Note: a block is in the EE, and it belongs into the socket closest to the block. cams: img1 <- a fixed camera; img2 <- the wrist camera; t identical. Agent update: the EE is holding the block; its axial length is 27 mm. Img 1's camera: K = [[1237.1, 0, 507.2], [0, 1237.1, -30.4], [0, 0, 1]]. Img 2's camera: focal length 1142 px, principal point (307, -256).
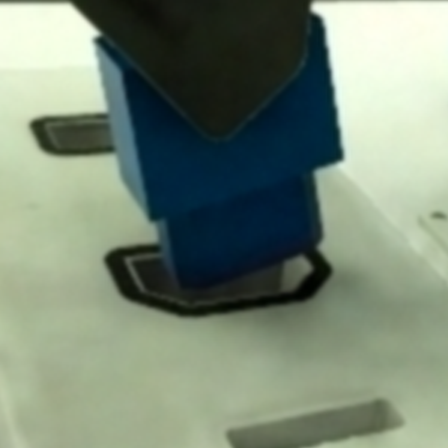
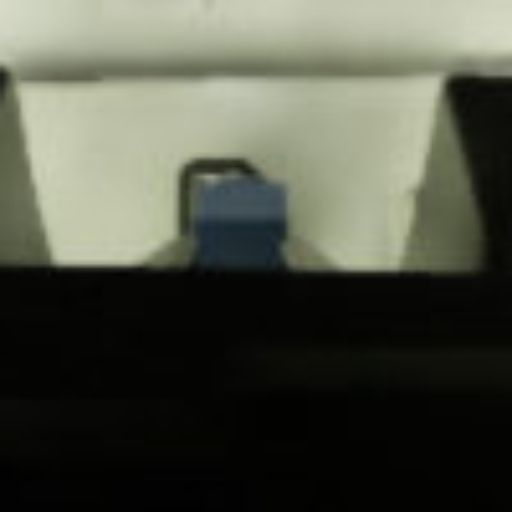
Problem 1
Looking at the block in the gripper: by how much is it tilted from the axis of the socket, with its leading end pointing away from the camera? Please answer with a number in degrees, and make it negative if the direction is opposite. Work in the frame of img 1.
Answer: 0

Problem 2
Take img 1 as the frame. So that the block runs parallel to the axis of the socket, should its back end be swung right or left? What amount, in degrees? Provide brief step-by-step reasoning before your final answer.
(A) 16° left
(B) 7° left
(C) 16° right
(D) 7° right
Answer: Leading end at (247, 255)
10 mm back along its center line: (233, 172)
If it were straight, that would be at (259, 172)
The difference has a component of 25.4 px left
At about 9.5 px/mm, that's 25.4 / 9.5 = 2.7 mm
Its back end leans asin(2.7 / 10) = 16° that way, so its leading end points right
=> C

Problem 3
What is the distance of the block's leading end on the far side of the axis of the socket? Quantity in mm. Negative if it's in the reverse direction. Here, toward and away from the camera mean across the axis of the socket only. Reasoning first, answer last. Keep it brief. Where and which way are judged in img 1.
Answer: Leading end at (247, 255), socket at (225, 271)
Gap along the axis ≈ 2.9 mm
Pushed straight in, it lands at (244, 278)
Its miss has a component of 5.3 px towards the camera
Scale that way ≈ 4.75 px/mm
Offset = 5.3 / 4.75 = 1.1 mm
=> -1.1

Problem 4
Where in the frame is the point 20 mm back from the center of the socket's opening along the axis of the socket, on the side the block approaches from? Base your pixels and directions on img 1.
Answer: (247, 105)

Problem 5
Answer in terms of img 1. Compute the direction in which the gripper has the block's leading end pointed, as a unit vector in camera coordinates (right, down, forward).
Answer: [0.09, 0.95, 0.30]

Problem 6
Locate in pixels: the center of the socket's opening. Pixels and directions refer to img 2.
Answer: (228, 242)

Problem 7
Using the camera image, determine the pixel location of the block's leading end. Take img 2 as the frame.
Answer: (242, 232)

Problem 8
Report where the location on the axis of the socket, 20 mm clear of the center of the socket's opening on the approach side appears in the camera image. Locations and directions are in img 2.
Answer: (240, 254)

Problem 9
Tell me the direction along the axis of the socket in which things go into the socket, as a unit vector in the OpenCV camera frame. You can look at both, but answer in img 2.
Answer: [-0.15, 0.33, 0.93]

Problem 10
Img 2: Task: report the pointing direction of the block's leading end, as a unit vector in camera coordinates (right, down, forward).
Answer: [-0.04, 0.09, 1.00]

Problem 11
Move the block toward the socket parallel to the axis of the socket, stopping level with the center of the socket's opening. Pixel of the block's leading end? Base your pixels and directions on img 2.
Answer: (240, 231)
